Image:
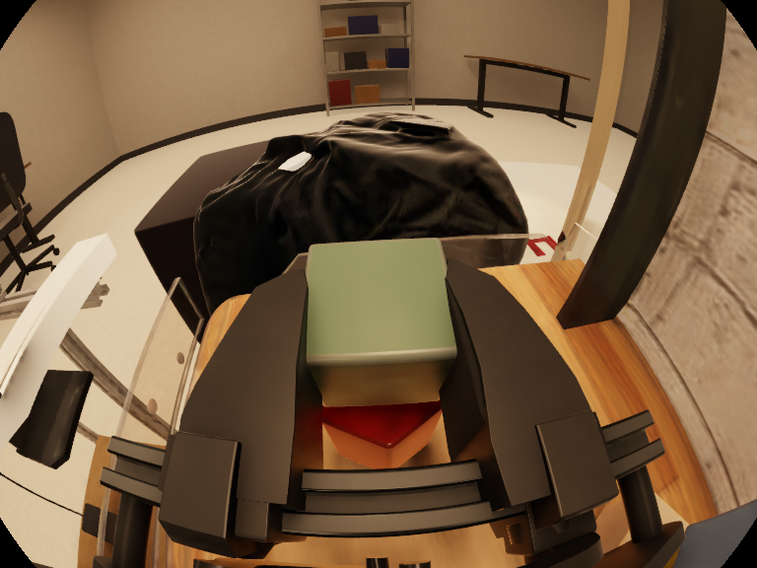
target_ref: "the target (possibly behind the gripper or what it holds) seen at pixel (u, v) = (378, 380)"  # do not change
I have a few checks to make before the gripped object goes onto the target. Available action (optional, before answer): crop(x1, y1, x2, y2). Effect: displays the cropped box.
crop(240, 200, 530, 490)
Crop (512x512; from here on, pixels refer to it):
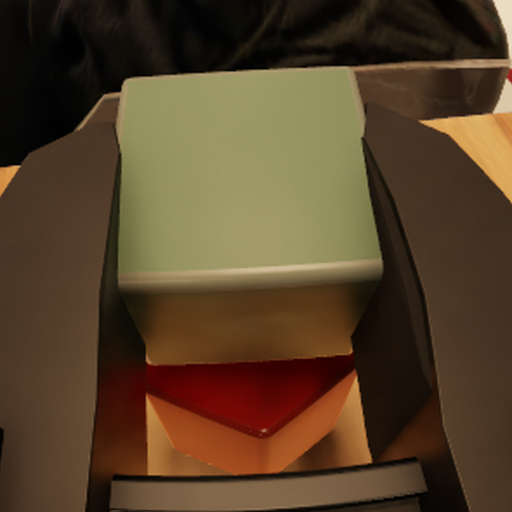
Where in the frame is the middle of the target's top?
(245, 318)
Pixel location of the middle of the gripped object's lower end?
(245, 271)
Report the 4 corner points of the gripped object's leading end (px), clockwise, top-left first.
(153, 196), (330, 187), (355, 356), (145, 367)
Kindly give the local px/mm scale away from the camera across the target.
5.0
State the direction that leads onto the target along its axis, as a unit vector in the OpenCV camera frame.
[0.04, 0.74, 0.67]
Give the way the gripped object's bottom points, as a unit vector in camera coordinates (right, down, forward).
[0.03, 0.62, 0.78]
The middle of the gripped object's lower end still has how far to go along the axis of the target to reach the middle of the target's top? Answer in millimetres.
13.6 mm
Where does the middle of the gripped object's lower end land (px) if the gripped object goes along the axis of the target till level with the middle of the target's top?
(248, 316)
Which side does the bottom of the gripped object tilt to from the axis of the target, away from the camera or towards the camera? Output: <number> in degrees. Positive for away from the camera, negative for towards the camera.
9
